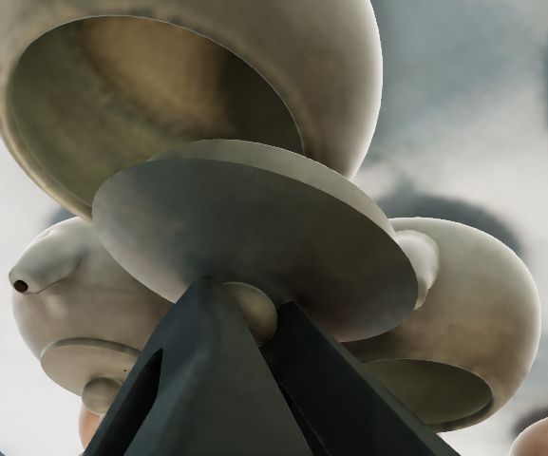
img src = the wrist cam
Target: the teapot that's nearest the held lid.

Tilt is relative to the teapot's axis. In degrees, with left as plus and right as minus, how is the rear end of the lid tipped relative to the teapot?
+3°

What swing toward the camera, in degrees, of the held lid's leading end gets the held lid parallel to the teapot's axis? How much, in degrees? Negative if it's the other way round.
-9

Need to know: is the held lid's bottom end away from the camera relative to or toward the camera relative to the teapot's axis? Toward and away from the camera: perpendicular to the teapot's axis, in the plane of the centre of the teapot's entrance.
Away

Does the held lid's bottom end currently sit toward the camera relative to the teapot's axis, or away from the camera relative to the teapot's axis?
Away

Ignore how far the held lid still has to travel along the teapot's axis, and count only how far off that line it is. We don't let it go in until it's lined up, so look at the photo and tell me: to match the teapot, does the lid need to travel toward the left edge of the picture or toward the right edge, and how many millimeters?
Toward the left edge, 23.1 mm

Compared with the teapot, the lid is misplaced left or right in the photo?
Right

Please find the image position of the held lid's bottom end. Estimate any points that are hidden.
(264, 233)

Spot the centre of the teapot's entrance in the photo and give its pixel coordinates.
(157, 153)

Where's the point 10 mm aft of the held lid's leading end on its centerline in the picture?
(249, 279)

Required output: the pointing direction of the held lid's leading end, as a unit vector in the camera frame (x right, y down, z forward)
[0.22, -0.81, 0.55]

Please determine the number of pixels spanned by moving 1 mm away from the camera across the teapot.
3.9

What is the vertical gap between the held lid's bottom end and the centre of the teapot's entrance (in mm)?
6.9 mm

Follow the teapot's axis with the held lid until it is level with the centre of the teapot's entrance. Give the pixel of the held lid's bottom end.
(270, 207)

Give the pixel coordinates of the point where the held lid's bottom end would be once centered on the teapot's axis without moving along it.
(145, 179)
